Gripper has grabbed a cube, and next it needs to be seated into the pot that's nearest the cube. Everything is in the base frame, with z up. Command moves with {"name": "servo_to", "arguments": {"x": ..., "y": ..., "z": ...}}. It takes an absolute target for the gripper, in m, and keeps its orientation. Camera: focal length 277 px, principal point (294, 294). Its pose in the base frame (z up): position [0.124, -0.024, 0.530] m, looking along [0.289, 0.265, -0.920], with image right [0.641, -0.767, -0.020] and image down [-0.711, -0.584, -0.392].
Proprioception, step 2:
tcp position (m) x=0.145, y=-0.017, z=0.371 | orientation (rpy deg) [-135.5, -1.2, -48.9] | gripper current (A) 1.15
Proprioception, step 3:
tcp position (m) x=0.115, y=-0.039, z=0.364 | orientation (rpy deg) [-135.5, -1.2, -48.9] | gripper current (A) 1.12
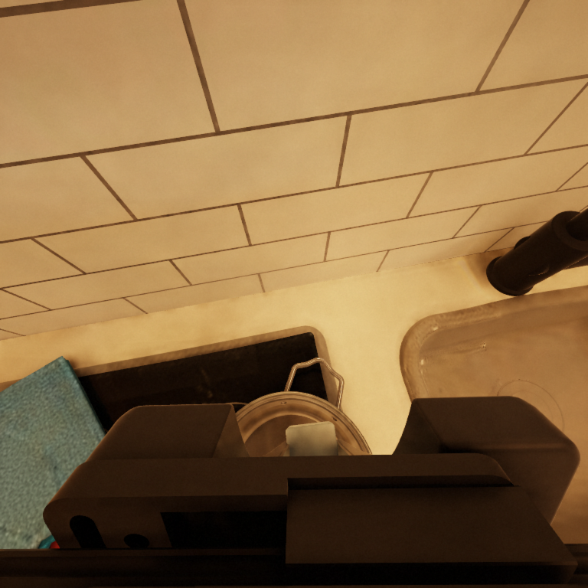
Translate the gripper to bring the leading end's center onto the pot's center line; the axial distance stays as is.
{"name": "servo_to", "arguments": {"x": 0.091, "y": -0.043, "z": 0.364}}
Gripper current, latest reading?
1.12 A
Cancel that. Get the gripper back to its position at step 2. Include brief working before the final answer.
Now at x=0.115, y=-0.039, z=0.364
Move by x=0.030, y=0.022, z=0.007
x: 0.115 + 0.030 = 0.145
y: -0.039 + 0.022 = -0.017
z: 0.364 + 0.007 = 0.371
So: {"name": "servo_to", "arguments": {"x": 0.145, "y": -0.017, "z": 0.371}}
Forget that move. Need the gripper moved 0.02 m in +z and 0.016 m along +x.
{"name": "servo_to", "arguments": {"x": 0.131, "y": -0.039, "z": 0.384}}
